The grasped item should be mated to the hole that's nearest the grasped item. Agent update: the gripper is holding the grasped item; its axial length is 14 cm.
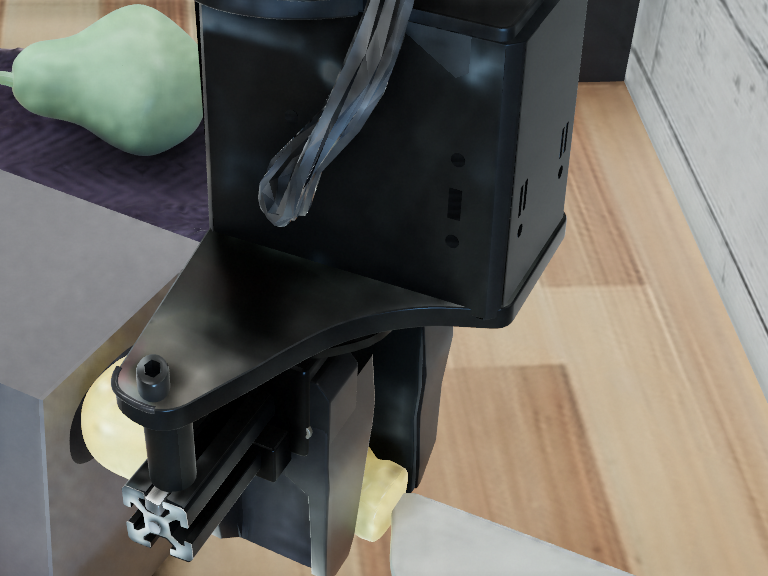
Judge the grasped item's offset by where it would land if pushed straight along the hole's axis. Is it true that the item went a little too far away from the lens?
No

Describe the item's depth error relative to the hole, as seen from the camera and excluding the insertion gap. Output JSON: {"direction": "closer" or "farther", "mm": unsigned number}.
{"direction": "closer", "mm": 11.3}

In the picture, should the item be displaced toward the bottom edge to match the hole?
Yes

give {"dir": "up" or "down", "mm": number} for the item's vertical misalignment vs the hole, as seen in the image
{"dir": "up", "mm": 1.1}

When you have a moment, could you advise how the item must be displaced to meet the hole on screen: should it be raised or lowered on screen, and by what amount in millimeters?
Lowered, 1.1 mm
